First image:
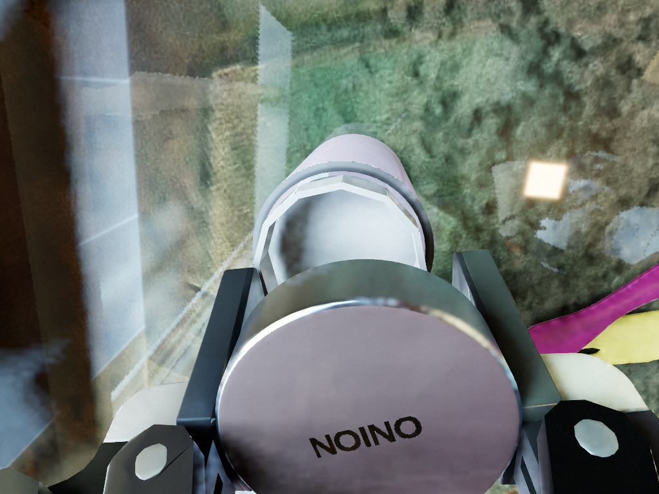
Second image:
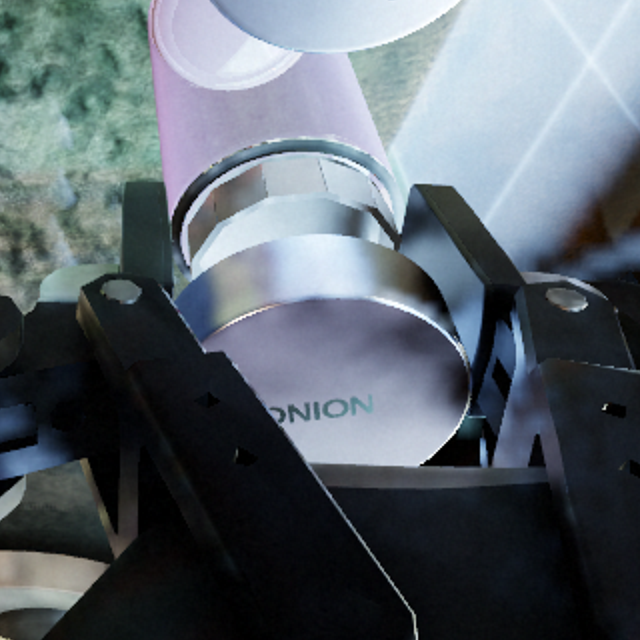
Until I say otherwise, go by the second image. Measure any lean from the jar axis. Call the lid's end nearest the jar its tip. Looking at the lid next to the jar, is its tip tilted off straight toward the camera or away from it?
Its tip is tilted off away from the camera.

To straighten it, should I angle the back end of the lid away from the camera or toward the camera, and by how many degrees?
Away from the camera, 5 degrees

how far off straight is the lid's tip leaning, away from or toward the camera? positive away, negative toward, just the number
+5°

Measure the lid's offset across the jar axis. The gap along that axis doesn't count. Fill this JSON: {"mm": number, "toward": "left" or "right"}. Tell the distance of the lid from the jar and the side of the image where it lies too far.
{"mm": 1.7, "toward": "left"}

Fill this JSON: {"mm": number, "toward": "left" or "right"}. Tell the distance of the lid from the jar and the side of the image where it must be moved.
{"mm": 1.7, "toward": "right"}

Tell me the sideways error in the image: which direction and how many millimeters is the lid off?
Left, 1.7 mm

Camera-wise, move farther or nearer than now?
Farther
